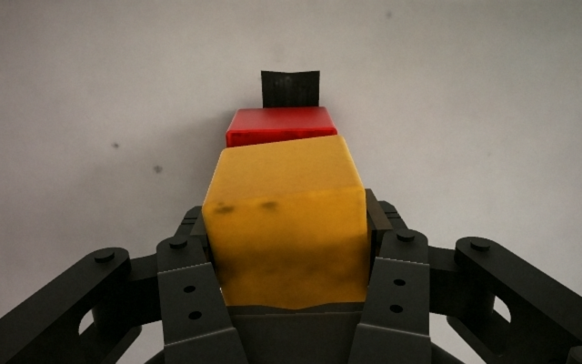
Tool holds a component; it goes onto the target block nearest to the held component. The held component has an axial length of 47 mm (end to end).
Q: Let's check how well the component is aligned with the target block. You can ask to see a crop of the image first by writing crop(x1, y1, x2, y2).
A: crop(140, 100, 360, 320)
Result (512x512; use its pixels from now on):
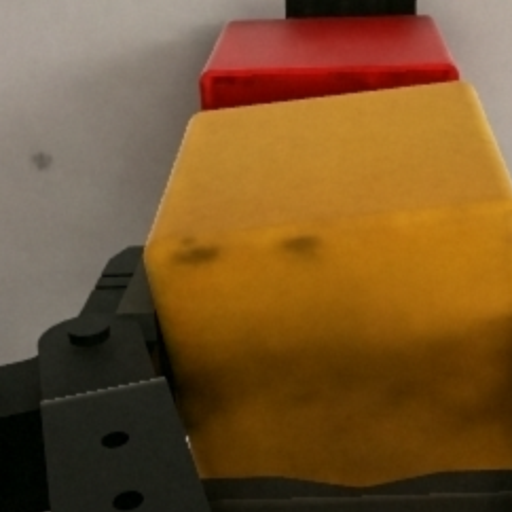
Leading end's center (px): [347, 218]
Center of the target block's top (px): [332, 195]
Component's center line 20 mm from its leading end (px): [349, 277]
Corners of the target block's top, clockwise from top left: [197, 75], [459, 67], [455, 303], [218, 310]
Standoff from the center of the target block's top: 10.6 mm
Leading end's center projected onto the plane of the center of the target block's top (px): [346, 195]
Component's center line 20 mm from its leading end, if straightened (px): [348, 269]
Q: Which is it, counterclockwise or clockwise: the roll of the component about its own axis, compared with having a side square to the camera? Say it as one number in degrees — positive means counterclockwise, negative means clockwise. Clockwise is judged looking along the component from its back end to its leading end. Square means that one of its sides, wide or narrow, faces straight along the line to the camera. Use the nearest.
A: 5
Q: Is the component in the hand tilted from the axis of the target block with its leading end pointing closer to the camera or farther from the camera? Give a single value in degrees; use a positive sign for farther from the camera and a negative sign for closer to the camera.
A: -4
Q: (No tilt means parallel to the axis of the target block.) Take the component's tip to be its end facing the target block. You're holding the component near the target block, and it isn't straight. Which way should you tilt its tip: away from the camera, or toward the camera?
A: away
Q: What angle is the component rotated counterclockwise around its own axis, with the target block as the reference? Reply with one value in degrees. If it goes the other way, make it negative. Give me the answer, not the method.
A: 5
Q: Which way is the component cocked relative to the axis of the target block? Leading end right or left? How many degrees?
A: 0°
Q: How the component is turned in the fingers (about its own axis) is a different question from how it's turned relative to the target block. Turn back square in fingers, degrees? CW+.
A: +6°
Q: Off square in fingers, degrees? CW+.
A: -6°
